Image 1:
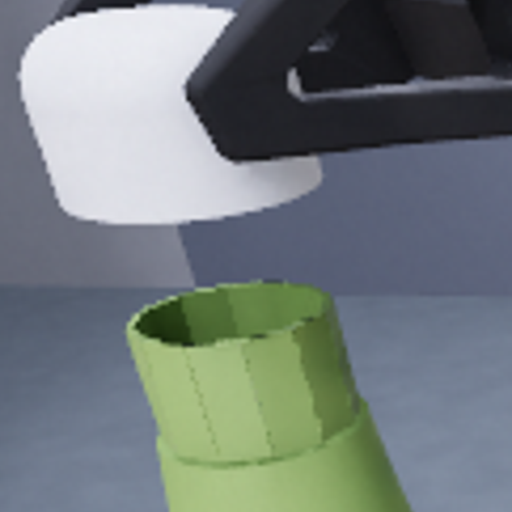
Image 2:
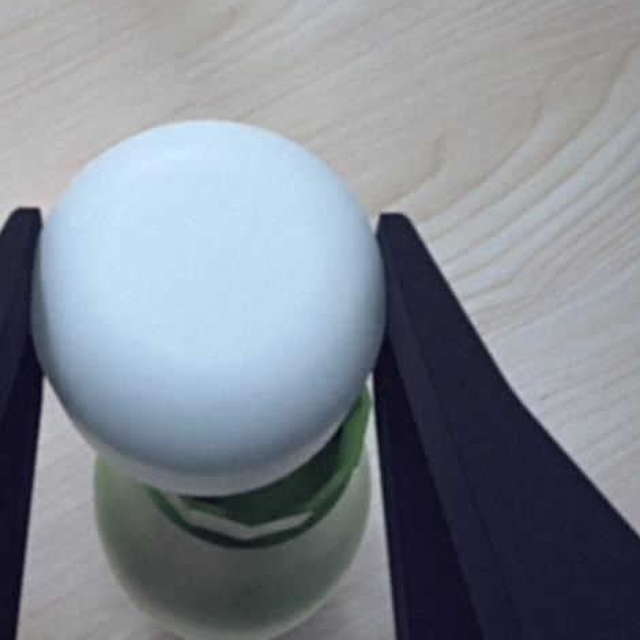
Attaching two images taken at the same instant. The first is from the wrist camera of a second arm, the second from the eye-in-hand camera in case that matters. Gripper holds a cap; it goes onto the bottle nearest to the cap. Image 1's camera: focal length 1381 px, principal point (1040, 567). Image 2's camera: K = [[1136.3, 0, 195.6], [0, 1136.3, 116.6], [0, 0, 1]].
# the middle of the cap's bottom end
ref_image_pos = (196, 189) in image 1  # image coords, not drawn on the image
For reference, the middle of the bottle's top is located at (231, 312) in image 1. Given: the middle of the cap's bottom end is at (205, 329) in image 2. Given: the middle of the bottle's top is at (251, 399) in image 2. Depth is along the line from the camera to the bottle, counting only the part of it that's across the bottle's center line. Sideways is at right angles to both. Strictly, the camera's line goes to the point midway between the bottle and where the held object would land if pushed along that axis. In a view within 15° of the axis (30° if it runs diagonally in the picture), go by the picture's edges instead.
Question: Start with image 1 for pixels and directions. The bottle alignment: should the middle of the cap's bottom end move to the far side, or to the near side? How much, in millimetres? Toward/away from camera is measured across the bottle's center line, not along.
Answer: 8.8 mm to the far side

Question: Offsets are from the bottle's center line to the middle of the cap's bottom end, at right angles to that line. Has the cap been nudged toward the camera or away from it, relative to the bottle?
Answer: Toward it

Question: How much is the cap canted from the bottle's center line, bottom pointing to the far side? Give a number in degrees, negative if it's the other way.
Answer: 0
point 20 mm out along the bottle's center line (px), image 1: (202, 214)
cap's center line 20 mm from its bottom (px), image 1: (163, 78)
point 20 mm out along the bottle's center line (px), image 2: (259, 372)
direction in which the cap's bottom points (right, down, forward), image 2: [-0.01, 0.42, 0.91]
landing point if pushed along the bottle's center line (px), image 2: (202, 372)
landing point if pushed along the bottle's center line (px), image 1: (237, 325)
